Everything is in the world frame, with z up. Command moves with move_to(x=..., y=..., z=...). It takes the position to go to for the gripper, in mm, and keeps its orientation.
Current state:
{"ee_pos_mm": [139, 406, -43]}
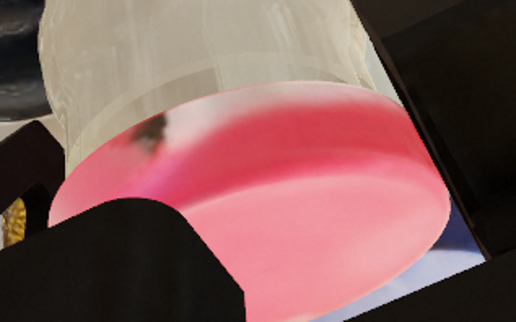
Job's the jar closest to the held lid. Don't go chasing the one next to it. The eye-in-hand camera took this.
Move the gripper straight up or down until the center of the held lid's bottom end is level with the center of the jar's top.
move_to(x=139, y=406, z=-49)

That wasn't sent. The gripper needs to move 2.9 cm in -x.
move_to(x=110, y=406, z=-43)
